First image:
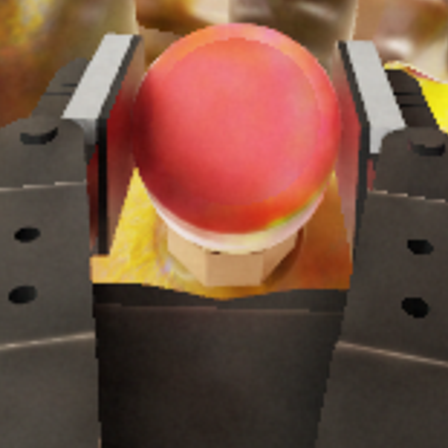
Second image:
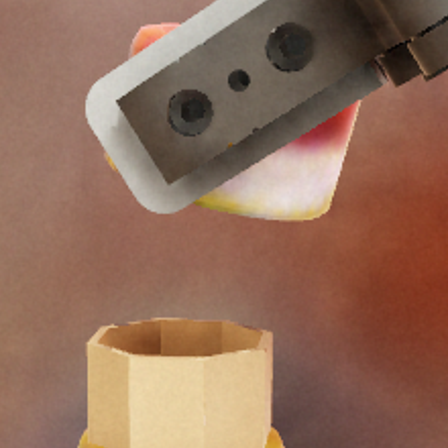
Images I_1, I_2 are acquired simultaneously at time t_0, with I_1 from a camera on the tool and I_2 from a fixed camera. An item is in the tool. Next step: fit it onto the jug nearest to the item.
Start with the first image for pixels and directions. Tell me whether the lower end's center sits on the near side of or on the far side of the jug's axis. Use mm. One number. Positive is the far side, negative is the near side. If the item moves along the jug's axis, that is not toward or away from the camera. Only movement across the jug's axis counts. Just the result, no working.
-5
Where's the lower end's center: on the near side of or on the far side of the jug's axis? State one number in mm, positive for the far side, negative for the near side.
-5
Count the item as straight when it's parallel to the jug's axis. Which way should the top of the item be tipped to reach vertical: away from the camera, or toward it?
away
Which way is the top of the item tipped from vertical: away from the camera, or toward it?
toward
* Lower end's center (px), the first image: [236, 151]
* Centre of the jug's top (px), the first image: [233, 187]
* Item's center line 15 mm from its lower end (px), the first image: [236, 129]
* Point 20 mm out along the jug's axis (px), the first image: [235, 138]
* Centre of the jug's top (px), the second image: [180, 337]
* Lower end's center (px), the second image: [214, 186]
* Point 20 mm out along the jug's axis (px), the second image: [180, 214]
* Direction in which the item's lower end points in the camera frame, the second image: [-0.20, 0.92, 0.34]
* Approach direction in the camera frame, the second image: [0.04, 0.97, 0.25]
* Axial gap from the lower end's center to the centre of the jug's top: 25 mm
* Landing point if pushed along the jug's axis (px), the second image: [213, 338]
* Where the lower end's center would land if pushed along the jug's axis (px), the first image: [233, 211]
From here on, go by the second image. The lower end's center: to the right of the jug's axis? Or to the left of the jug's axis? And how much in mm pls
5 mm right
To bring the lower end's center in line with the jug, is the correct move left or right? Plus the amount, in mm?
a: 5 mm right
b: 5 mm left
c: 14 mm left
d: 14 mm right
b
